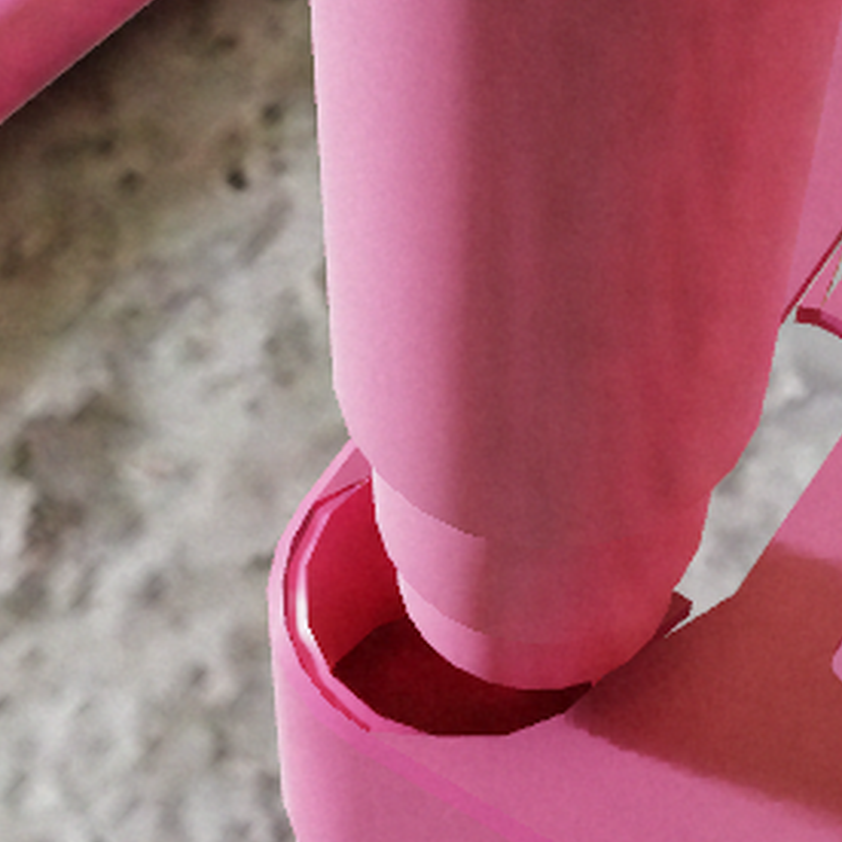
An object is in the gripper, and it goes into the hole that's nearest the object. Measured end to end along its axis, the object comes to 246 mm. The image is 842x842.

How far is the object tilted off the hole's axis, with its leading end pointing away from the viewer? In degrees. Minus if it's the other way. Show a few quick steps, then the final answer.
Leading end at x=536, y=564
50 mm back along its center line: x=569, y=72
If it were straight, that would be at x=586, y=63
The difference has a component of 9.8 px toward the viewer
At about 16.31 px/mm, that's 9.8 / 16.31 = 0.6 mm
Its tail end leans asin(0.6 / 50) = 1° that way, so its leading end points away from the viewer
Answer: 1

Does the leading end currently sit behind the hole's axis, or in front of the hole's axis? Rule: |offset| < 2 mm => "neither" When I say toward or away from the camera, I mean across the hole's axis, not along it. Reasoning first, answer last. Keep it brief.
Leading end at x=536, y=564, hole at x=467, y=592
Gap along the axis ≈ 3.0 mm
Pushed straight in, it lands at x=534, y=587
Its miss has a component of 10.0 px away from the viewer
Scale that way ≈ 13.38 px/mm
Offset = 10.0 / 13.38 = 0.7 mm
Answer: neither

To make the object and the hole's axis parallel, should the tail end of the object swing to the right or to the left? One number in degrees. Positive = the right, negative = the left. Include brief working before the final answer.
Leading end at x=536, y=564
50 mm back along its center line: x=569, y=72
If it were straight, that would be at x=586, y=63
The difference has a component of 16.4 px to the left
At about 20.6 px/mm, that's 16.4 / 20.6 = 0.8 mm
Its tail end leans asin(0.8 / 50) = 1° that way, so its leading end points to the right
Answer: 1
